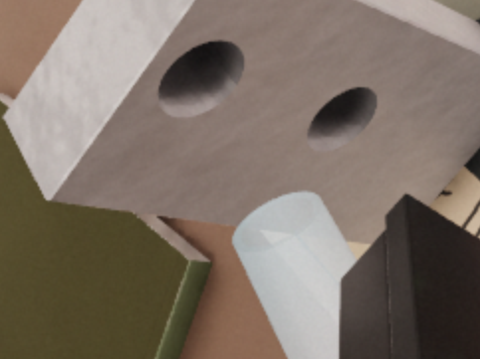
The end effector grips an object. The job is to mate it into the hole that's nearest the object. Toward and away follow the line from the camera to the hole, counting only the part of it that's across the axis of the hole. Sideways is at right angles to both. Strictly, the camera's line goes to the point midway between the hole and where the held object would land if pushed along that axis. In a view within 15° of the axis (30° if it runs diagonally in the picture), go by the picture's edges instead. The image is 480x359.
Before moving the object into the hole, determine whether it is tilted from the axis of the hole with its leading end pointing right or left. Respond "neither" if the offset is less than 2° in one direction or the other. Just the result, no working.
right
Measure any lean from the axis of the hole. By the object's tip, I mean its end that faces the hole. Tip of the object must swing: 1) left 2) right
1
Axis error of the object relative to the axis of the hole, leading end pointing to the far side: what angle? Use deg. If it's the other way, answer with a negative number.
-4
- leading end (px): x=277, y=222
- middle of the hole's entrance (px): x=201, y=79
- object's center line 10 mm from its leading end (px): x=306, y=277
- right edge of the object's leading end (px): x=320, y=197
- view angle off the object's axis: 65°
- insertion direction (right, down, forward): [-0.47, -0.57, 0.67]
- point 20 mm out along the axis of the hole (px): x=259, y=156
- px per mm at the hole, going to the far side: 3.5
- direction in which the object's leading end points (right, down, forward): [-0.39, -0.68, 0.63]
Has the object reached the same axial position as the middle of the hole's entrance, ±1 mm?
no
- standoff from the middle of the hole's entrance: 31.7 mm
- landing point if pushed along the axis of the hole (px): x=183, y=92
